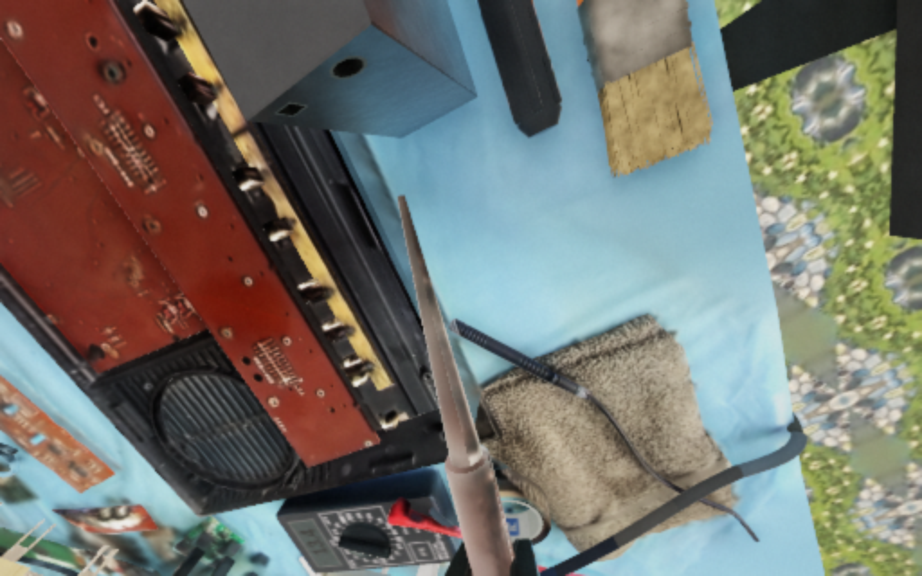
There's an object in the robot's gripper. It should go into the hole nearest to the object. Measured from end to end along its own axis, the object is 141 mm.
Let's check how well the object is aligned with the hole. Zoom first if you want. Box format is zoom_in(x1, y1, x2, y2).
zoom_in(250, 20, 560, 330)
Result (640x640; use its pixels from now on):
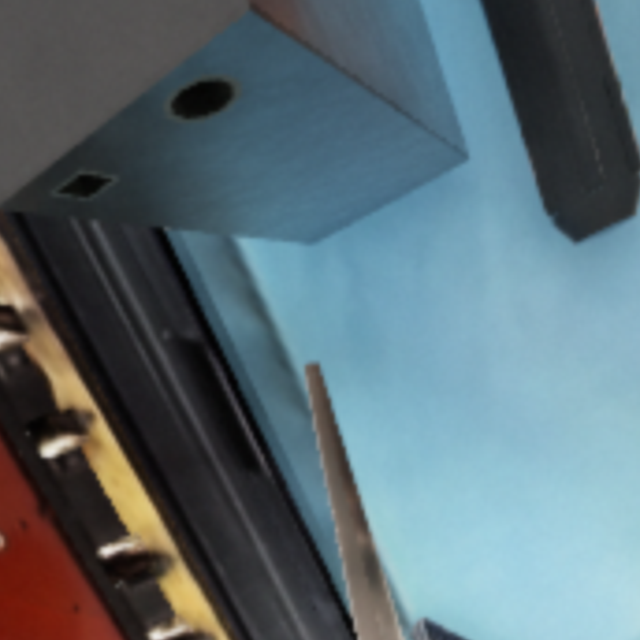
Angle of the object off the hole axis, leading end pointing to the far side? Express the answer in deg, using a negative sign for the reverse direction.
10
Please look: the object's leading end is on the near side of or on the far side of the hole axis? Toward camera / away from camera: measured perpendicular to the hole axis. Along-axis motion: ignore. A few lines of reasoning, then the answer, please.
Leading end at x=311, y=364, hole at x=203, y=100
Gap along the axis ≈ 28.2 mm
Pushed straight in, it lands at x=203, y=109
Its miss has a component of 8.8 px to the far side
Scale that way ≈ 4.86 px/mm
Offset = 8.8 / 4.86 = 1.8 mm
=> Far side
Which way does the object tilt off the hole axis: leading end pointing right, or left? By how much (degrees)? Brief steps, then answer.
Leading end at x=311, y=364
20 mm back along its center line: x=351, y=525
If it were straight, that would be at x=374, y=515
The difference has a component of 24.7 px left
At about 7.93 px/mm, that's 24.7 / 7.93 = 3.1 mm
Its rear end leans asin(3.1 / 20) = 9° that way, so its leading end points right
=> 9° right
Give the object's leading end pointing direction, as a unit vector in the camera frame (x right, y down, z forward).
[-0.23, -0.97, -0.08]
